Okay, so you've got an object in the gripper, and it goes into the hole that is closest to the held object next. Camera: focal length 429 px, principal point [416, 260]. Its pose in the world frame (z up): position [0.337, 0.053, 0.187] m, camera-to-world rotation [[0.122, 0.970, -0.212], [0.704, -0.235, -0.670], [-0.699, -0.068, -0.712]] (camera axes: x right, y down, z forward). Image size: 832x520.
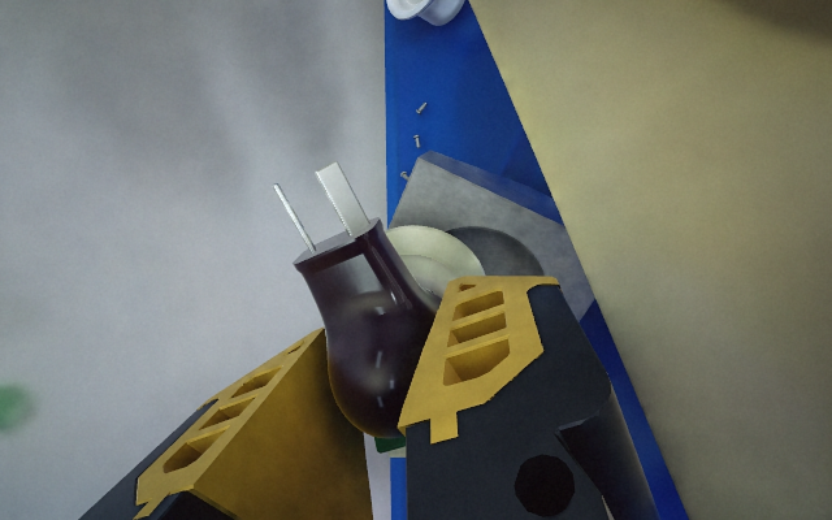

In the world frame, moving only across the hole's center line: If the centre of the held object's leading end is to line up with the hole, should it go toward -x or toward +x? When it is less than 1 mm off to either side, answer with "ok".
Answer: +x

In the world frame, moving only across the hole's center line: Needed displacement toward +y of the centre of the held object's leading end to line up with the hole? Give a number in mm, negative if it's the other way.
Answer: 14.8

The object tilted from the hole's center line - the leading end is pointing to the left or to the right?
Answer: left

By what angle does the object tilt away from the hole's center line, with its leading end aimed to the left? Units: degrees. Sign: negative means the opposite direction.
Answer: 5

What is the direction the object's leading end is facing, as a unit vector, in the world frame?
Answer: [-0.55, -0.45, -0.71]

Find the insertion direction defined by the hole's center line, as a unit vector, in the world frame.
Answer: [-0.49, -0.40, -0.77]

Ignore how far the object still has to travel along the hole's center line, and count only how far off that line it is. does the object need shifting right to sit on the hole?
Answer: yes

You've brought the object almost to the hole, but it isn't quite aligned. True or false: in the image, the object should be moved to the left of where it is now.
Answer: False

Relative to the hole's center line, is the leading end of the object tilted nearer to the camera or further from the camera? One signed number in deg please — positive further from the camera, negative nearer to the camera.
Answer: -1

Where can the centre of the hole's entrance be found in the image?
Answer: [473, 295]

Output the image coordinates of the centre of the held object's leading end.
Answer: [416, 292]

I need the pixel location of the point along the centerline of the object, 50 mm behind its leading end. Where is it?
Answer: [392, 386]

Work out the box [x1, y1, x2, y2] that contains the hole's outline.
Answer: [403, 226, 548, 358]

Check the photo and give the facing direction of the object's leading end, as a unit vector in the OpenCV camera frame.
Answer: [0.12, -0.38, 0.92]

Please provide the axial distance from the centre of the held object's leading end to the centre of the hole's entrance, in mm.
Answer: 4.4 mm

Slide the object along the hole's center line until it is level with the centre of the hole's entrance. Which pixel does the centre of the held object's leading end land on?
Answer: [418, 287]
